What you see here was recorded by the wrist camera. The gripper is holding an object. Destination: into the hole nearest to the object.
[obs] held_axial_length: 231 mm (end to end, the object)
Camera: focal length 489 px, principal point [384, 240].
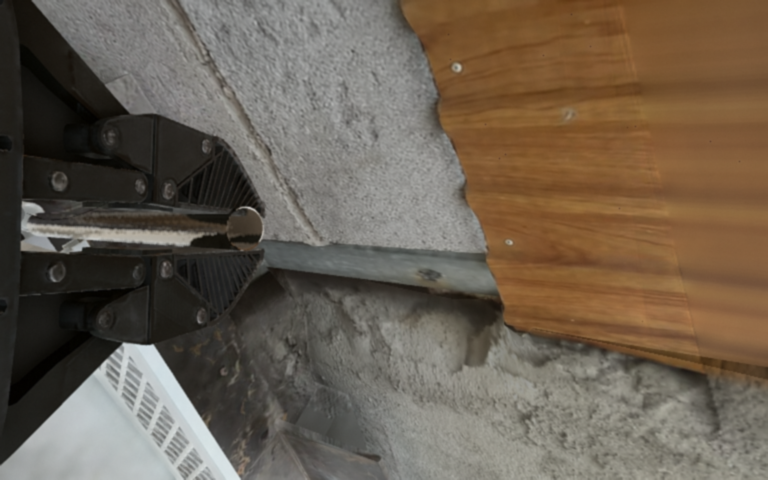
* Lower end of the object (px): [40, 224]
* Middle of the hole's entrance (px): [29, 217]
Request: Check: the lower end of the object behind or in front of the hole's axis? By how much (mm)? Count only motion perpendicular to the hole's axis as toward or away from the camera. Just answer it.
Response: 5 mm in front
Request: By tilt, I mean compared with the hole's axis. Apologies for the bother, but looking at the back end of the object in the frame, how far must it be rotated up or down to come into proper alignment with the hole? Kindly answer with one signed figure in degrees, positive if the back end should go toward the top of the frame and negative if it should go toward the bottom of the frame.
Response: -3°
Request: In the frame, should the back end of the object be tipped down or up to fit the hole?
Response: down
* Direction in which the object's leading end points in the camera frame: [-0.76, -0.03, 0.65]
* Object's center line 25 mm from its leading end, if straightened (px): [59, 228]
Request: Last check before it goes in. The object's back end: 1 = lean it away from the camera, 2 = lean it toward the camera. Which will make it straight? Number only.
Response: 1
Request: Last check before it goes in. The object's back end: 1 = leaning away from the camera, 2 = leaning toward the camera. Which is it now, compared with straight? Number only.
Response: 2
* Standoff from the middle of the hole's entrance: 29 mm
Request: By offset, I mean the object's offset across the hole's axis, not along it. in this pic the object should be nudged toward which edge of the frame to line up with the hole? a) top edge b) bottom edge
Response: a
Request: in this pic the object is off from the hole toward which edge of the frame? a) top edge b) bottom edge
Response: b
